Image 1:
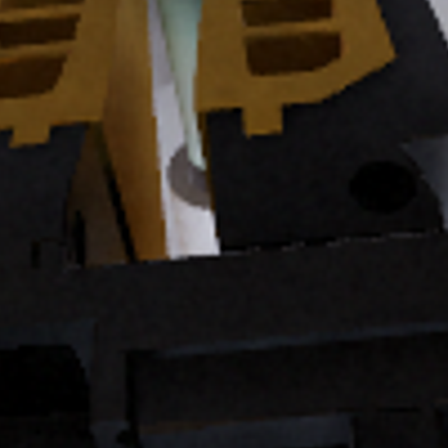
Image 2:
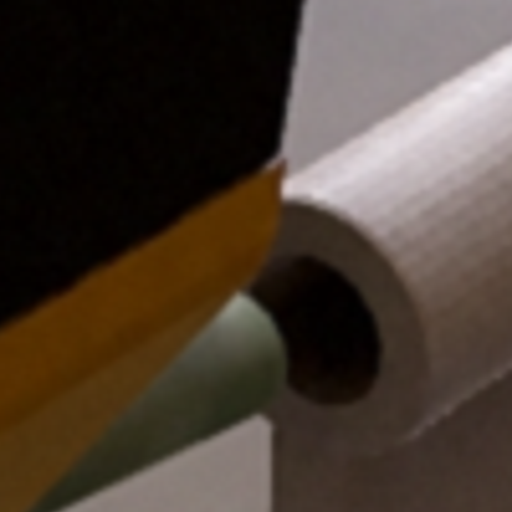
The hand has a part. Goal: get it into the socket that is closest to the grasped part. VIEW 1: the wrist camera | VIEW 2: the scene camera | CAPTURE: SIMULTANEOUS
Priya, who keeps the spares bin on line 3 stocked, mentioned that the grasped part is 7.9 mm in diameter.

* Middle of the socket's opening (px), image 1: [216, 169]
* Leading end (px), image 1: [211, 149]
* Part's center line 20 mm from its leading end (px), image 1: [198, 81]
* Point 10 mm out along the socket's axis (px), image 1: [211, 132]
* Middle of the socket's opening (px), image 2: [314, 330]
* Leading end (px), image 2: [236, 353]
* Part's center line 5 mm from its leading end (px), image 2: [184, 378]
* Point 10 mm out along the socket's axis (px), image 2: [215, 395]
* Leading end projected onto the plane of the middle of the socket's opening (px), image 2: [315, 303]
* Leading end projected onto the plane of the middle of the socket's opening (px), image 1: [215, 178]

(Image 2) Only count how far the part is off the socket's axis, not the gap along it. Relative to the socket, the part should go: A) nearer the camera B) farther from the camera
B

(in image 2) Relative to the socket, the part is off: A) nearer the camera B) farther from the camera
A

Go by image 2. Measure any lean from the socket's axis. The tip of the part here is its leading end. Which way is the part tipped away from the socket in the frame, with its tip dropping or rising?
dropping

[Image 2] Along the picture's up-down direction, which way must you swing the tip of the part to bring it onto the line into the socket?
Upward

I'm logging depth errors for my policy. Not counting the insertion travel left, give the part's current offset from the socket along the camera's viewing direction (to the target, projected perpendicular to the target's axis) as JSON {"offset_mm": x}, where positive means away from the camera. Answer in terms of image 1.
{"offset_mm": -1.9}
